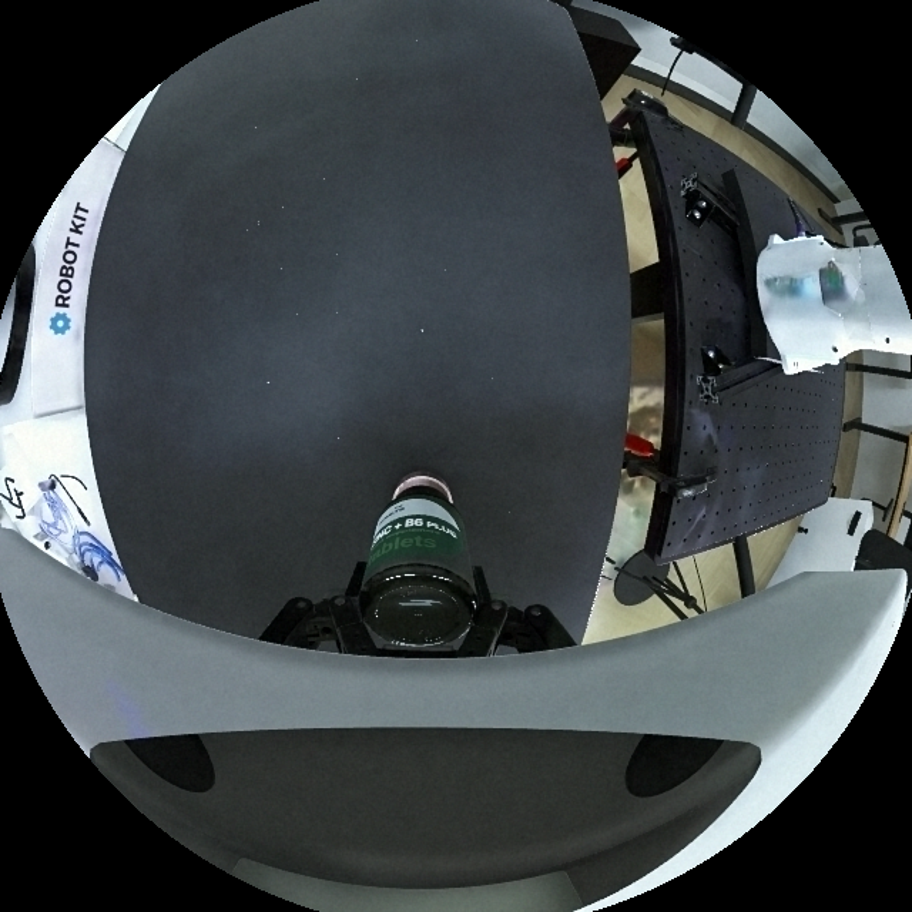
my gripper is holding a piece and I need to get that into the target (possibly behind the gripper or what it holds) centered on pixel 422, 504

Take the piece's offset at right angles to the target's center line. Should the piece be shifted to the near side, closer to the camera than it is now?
No
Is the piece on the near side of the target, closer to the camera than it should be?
Yes
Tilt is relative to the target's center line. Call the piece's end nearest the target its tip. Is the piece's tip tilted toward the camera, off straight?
Yes.
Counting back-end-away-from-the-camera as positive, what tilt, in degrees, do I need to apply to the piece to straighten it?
-6 degrees
